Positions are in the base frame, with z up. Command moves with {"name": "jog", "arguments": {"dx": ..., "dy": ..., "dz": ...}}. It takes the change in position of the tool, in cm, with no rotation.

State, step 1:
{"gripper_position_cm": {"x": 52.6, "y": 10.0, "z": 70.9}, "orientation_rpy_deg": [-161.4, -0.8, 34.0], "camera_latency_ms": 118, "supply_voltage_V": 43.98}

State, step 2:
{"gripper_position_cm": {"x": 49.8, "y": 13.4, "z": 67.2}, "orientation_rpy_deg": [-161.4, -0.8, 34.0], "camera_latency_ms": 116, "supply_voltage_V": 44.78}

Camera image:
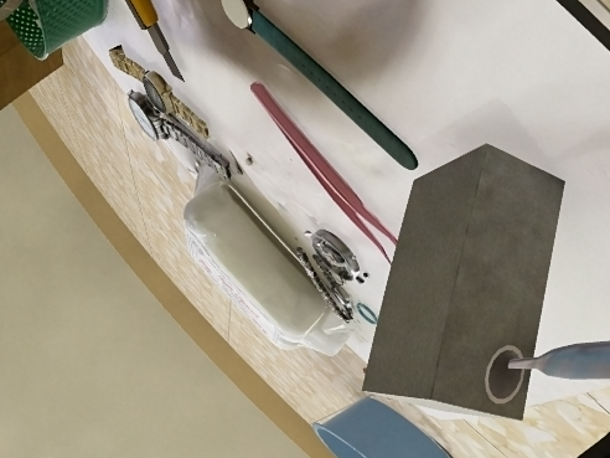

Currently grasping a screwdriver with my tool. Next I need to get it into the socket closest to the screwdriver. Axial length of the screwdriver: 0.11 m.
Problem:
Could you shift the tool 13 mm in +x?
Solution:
{"name": "jog", "arguments": {"dx": 1.3, "dy": 0.0, "dz": 0.0}}

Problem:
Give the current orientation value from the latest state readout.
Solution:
[-161.4, -0.8, 34.0]

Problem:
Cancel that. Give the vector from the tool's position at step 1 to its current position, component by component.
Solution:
{"x": -2.8, "y": 3.4, "z": -3.7}
